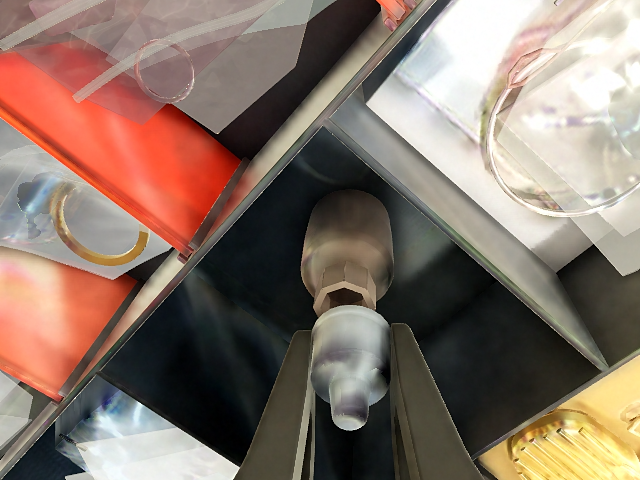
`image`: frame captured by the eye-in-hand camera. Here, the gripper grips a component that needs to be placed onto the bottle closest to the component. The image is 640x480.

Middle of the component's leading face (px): (352,335)
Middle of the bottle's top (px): (344,307)
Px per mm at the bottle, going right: 4.9
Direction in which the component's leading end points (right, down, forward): [0.07, -0.55, 0.83]
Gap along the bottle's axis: 1 mm
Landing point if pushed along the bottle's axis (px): (352,332)
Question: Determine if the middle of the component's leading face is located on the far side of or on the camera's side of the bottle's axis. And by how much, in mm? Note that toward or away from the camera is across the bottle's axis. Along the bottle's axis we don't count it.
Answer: 6 mm to the far side
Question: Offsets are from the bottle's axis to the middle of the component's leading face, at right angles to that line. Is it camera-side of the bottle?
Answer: No.
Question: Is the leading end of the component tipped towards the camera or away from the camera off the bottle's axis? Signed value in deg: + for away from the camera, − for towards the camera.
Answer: -5.6
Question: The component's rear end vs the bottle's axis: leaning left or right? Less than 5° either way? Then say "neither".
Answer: neither
